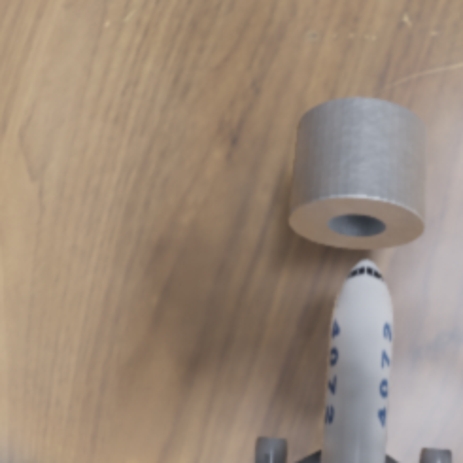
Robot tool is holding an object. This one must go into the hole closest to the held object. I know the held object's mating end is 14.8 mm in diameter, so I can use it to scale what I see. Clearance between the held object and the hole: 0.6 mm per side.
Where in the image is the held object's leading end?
(366, 259)
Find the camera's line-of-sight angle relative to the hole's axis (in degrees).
67°
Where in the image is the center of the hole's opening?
(356, 226)
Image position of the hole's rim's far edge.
(356, 236)
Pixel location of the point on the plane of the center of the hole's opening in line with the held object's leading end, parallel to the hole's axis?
(368, 225)
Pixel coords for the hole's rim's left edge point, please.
(327, 224)
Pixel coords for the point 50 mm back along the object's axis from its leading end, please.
(354, 444)
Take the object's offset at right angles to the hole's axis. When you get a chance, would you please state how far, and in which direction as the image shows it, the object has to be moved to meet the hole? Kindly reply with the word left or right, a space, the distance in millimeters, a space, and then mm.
left 3.2 mm
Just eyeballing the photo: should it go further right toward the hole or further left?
It should go further left.
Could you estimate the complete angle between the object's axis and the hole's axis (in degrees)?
1°
